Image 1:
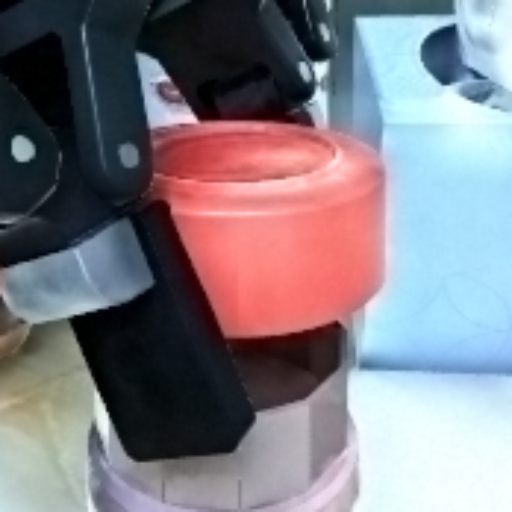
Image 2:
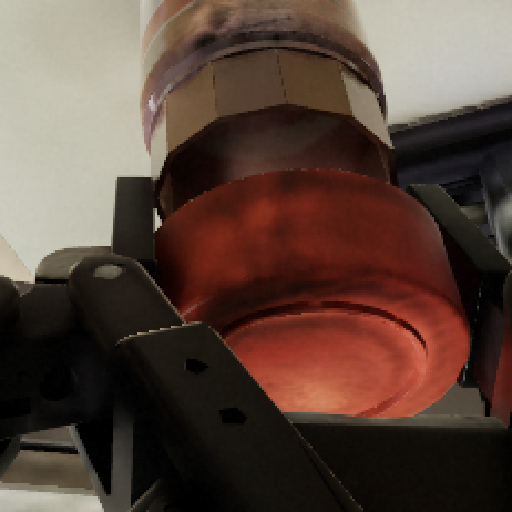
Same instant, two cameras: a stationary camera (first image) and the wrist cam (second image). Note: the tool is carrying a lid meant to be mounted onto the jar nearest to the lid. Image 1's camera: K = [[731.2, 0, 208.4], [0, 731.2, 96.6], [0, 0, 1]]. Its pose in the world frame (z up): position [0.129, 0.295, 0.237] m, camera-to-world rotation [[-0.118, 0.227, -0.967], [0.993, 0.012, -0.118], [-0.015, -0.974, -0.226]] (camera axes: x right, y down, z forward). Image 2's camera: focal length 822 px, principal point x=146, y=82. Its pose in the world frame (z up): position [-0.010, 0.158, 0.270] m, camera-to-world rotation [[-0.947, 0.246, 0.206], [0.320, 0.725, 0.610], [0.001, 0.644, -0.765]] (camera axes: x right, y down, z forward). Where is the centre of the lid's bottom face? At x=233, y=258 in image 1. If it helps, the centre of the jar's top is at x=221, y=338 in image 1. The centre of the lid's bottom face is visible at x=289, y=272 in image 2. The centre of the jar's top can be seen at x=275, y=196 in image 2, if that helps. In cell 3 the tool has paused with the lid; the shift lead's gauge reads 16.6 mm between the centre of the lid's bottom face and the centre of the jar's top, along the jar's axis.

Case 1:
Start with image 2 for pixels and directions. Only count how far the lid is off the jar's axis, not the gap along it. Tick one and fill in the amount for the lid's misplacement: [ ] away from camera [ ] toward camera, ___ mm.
Away from camera, 2 mm

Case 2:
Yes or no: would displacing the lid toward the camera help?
Yes

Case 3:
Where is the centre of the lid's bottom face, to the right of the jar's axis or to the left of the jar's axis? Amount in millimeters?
0 mm
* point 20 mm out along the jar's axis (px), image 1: x=220, y=241
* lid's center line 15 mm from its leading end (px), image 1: x=233, y=181
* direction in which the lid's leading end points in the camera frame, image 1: [0.01, 0.98, 0.22]
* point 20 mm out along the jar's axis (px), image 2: x=288, y=280
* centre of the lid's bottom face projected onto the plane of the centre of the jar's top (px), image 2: x=277, y=204
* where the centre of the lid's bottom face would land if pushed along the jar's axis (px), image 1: x=234, y=339
